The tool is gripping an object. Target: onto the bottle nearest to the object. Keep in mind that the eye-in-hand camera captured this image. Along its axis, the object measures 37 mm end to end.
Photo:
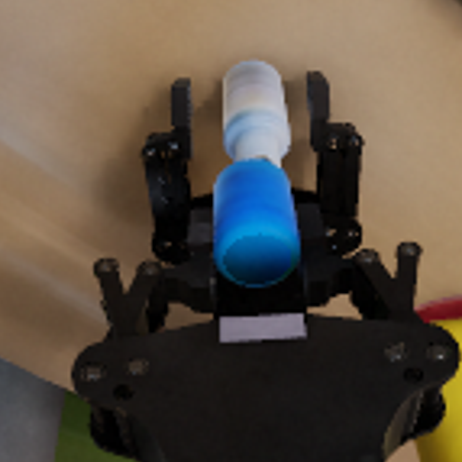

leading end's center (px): (252, 190)
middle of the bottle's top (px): (259, 169)
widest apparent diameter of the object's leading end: 76 px
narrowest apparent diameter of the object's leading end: 61 px
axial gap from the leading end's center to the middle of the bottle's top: 19.3 mm
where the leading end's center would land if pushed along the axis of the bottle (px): (249, 155)
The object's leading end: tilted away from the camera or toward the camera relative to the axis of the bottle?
away
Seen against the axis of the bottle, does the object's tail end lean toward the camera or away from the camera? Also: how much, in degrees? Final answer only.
toward, 8°
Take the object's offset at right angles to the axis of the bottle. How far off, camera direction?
7.2 mm too close to the camera.
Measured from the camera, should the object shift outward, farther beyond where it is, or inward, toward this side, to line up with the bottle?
Outward
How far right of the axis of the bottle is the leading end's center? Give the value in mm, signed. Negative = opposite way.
-3.2
